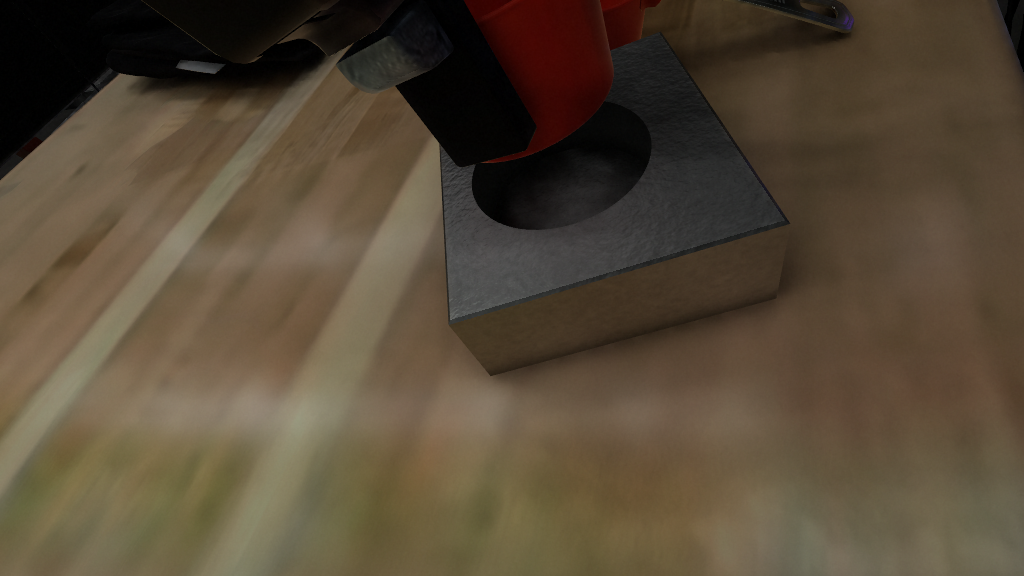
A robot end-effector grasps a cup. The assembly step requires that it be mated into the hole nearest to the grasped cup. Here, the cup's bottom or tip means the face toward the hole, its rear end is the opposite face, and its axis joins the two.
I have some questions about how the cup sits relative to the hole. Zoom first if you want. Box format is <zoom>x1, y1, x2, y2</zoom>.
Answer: <zoom>360, 0, 730, 370</zoom>
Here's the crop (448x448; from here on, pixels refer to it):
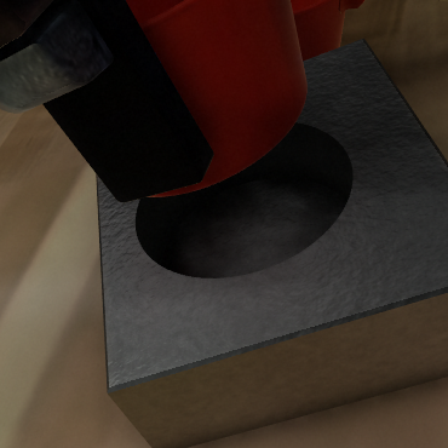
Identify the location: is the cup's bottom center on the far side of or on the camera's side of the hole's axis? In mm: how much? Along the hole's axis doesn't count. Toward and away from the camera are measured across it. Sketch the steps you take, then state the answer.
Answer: Bottom at (202, 130), hole at (238, 192)
Gap along the axis ≈ 12.3 mm
Pushed straight in, it lands at (216, 171)
Its miss has a component of 27.2 px away from the camera
Scale that way ≈ 2.57 px/mm
Offset = 27.2 / 2.57 = 10.6 mm
Answer: Far side, 10.6 mm
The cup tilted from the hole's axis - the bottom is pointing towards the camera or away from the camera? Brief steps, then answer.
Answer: If it were straight, the cup would be seen about 57° from end-on
It's seen about 62° from end-on
Its rear end leans 62 - 57 = 5° away from the camera, so its bottom points towards the camera
Answer: Towards
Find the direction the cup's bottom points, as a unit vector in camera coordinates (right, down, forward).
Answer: [0.37, 0.60, 0.71]
